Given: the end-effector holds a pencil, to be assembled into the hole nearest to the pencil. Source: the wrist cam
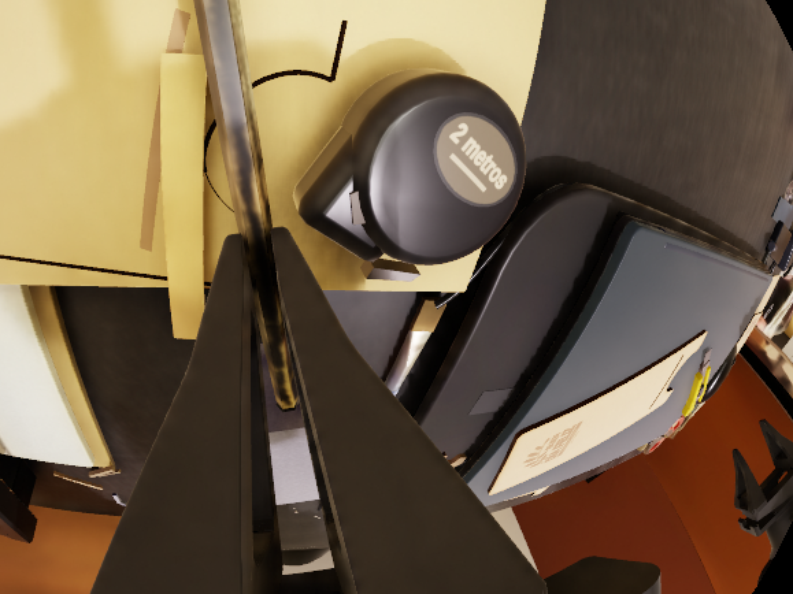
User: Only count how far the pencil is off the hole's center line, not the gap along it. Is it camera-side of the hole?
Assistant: Yes.
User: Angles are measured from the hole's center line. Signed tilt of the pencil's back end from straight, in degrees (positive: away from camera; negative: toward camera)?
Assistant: -7°
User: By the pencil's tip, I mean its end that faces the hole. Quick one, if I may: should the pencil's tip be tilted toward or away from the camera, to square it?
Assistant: Toward
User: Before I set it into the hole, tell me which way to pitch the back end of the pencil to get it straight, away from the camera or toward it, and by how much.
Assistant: Away from the camera by 7°
